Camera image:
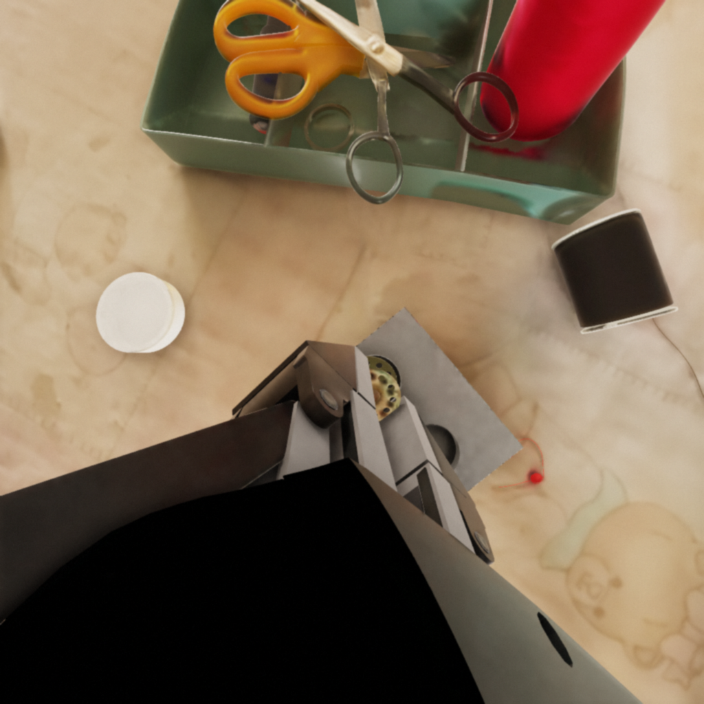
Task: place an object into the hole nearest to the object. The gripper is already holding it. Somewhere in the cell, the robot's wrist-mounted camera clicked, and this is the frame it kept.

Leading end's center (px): (369, 381)
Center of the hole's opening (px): (375, 380)
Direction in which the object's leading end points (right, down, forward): [0.05, -0.36, 0.93]
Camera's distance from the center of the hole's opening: 13.9 cm
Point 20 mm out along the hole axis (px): (375, 382)
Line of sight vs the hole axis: 1°
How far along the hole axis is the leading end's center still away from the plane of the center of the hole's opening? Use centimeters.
Hard to tell when looking along the axis: probably 1.20 to 2.70 cm. A side view would help.
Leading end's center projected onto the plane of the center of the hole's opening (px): (370, 380)
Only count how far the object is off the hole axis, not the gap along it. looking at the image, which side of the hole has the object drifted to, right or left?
left
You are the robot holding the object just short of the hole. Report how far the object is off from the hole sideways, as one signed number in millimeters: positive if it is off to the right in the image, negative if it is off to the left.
-2.0 mm
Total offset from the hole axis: 0.20 cm
